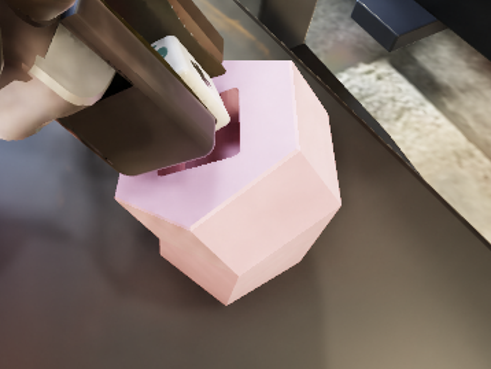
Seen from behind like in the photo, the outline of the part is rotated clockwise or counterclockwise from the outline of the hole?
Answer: counterclockwise
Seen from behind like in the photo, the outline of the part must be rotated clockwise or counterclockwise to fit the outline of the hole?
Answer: clockwise
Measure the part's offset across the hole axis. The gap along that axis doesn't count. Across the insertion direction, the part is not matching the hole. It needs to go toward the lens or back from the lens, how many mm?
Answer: Toward the lens, 2.1 mm.
